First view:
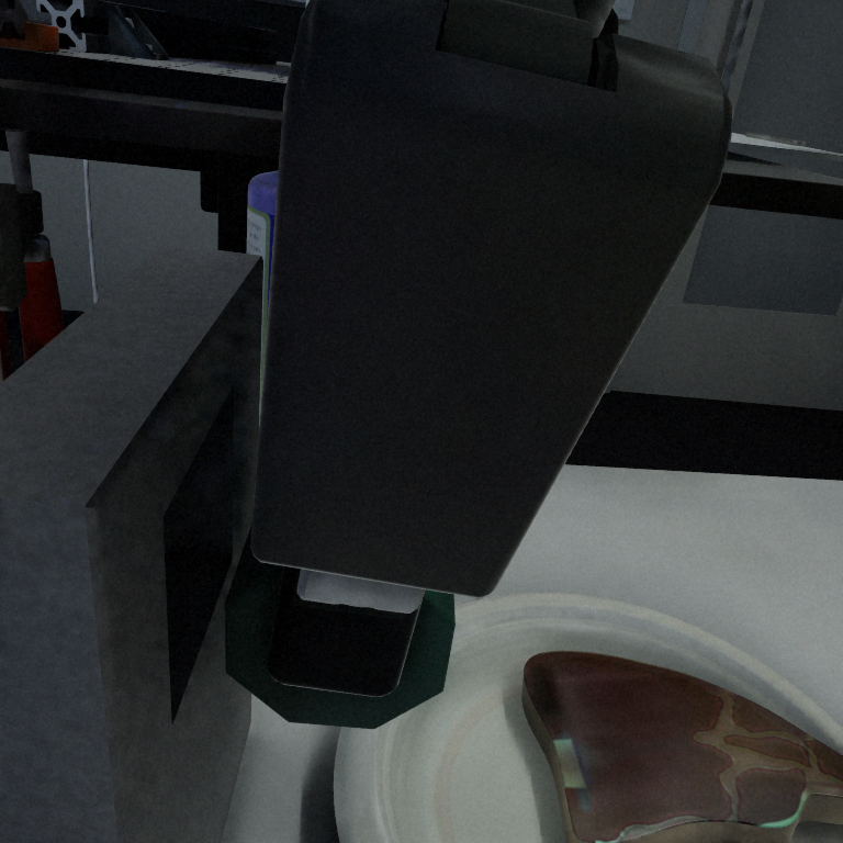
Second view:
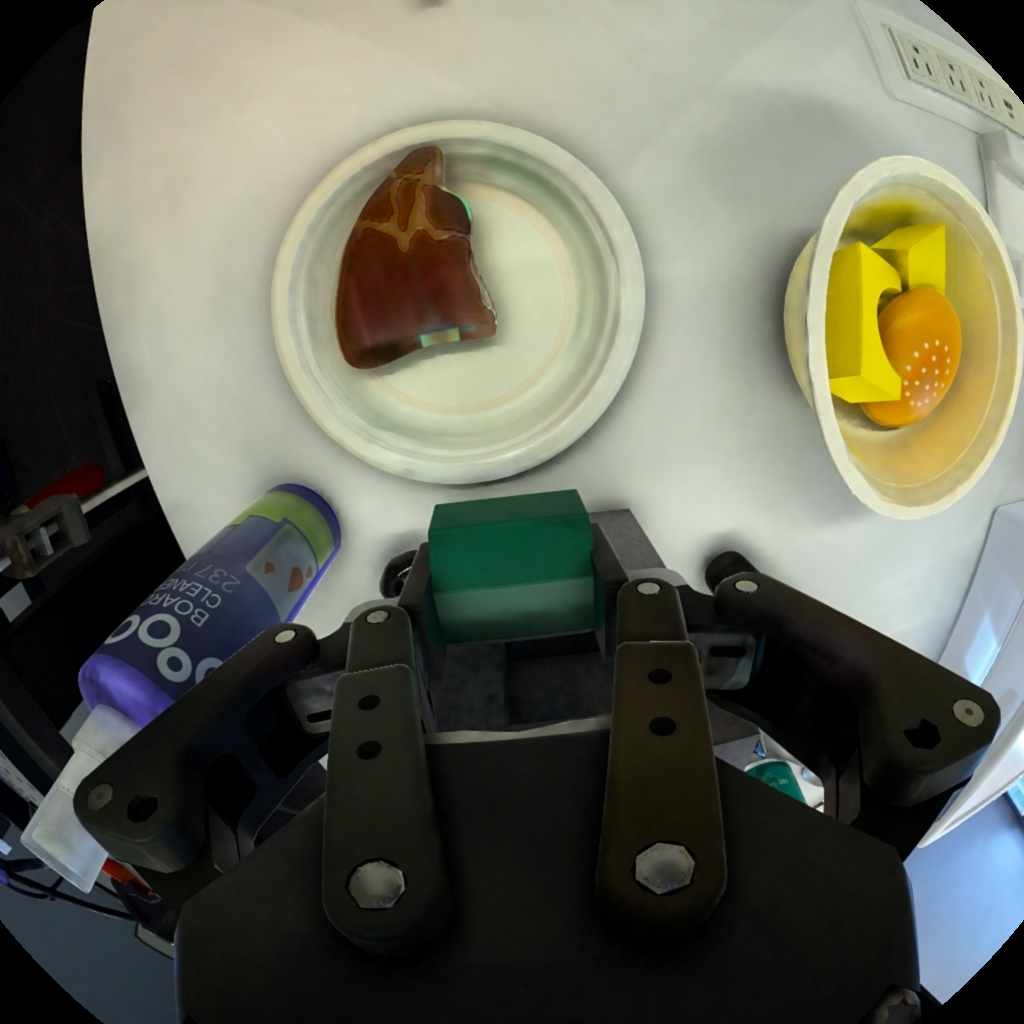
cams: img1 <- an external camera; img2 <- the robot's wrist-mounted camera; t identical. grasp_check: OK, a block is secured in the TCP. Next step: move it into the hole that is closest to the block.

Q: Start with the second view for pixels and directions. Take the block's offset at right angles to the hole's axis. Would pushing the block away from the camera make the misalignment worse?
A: Yes
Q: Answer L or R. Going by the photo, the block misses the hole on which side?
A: L
